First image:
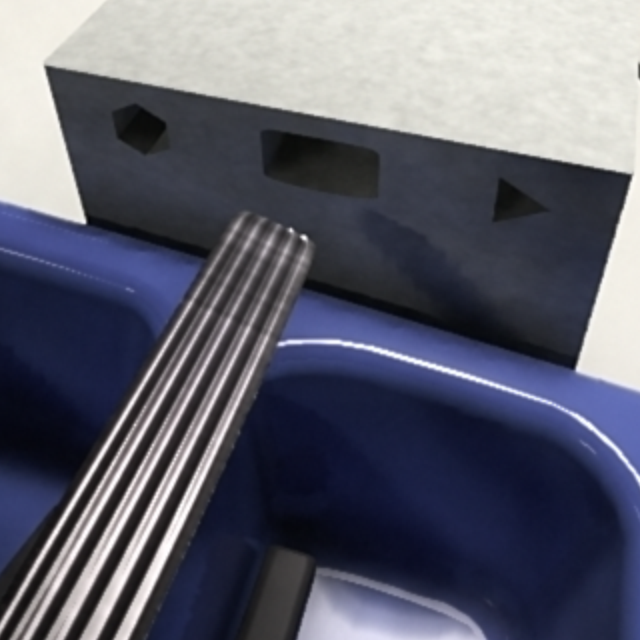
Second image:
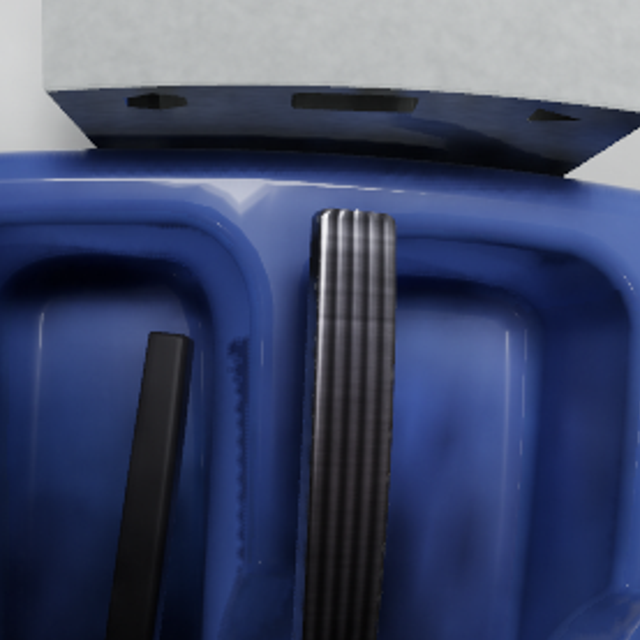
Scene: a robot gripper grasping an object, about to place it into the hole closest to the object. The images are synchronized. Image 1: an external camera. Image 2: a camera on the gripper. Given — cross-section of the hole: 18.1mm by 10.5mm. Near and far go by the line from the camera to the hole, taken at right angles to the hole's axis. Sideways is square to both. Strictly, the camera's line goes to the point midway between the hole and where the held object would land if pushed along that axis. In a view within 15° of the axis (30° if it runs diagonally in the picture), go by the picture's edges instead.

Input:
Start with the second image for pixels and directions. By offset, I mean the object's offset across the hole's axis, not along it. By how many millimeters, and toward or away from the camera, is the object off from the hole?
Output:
2.0 mm toward the camera.
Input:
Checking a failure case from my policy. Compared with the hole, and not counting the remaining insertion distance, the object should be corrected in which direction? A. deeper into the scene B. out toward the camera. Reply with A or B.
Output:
A
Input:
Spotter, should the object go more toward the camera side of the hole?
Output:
No
